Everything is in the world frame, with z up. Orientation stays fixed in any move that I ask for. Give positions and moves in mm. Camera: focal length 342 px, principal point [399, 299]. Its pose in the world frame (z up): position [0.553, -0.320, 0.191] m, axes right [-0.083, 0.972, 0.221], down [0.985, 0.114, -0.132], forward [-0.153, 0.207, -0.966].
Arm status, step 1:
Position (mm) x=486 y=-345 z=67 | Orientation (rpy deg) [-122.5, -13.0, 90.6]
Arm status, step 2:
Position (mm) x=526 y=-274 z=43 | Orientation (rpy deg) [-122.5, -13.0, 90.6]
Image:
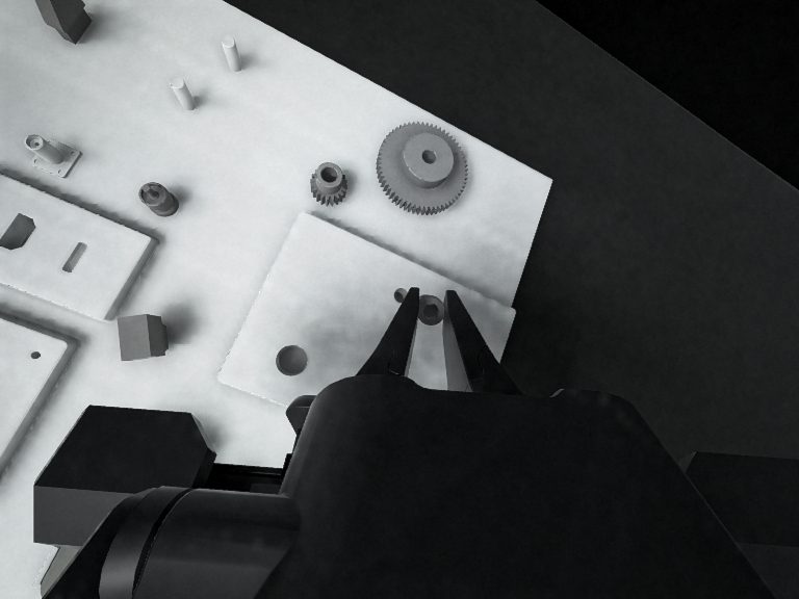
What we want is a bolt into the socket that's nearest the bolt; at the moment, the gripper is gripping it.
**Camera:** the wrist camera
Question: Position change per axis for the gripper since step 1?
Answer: x=40 y=71 z=-24
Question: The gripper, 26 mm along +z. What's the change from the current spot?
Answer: x=0 y=0 z=26
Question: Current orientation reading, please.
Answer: [-122.5, -13.0, 90.6]
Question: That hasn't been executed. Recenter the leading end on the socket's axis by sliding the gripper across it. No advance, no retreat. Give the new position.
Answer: x=519 y=-280 z=43
